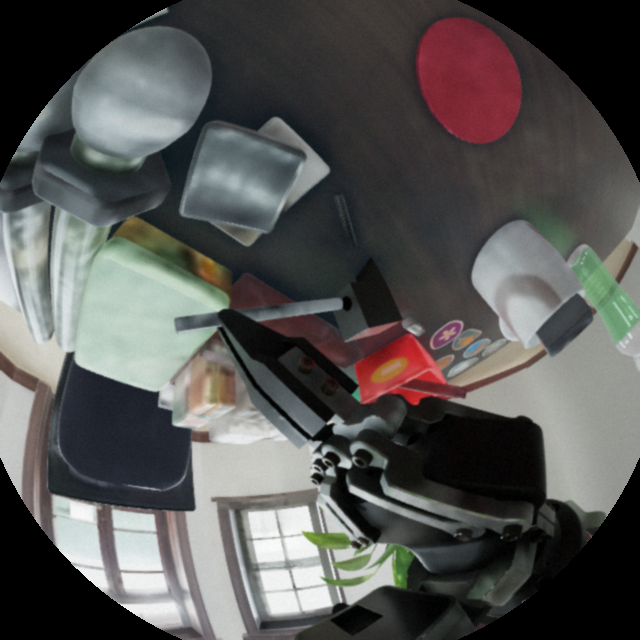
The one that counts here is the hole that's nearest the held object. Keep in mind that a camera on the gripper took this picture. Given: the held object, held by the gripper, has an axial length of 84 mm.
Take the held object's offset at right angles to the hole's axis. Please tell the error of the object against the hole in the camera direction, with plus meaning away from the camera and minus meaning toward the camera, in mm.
-3.9 mm
